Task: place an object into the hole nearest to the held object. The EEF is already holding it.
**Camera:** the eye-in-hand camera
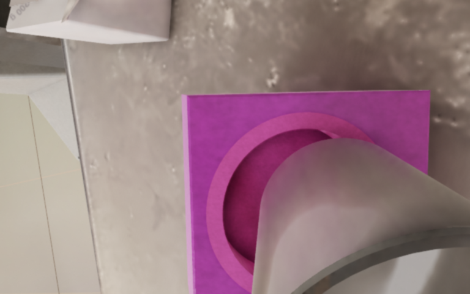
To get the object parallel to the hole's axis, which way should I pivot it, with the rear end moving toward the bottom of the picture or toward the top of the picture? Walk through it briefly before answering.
Leading end at (335, 207)
50 mm back along its center line: (371, 280)
If it were straight, that would be at (400, 251)
The difference has a component of 29.0 px toward the bottom of the picture
At about 3.33 px/mm, that's 29.0 / 3.33 = 8.7 mm
Its rear end leans asin(8.7 / 50) = 10° that way, so its leading end points toward the top of the picture
Answer: up
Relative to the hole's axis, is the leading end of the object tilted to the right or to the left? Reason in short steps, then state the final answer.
Leading end at (335, 207)
50 mm back along its center line: (371, 280)
If it were straight, that would be at (400, 251)
The difference has a component of 25.7 px to the left
At about 3.24 px/mm, that's 25.7 / 3.24 = 7.9 mm
Its rear end leans asin(7.9 / 50) = 9° that way, so its leading end points to the right
Answer: right
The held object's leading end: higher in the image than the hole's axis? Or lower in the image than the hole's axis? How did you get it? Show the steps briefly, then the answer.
Leading end at (335, 207), hole at (304, 210)
Gap along the axis ≈ 8.8 mm
Pushed straight in, it lands at (327, 202)
Its miss has a component of 7.6 px toward the top of the picture
Scale that way ≈ 2.37 px/mm
Offset = 7.6 / 2.37 = 3.2 mm
Answer: higher
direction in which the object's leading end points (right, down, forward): [0.00, -0.29, 0.96]
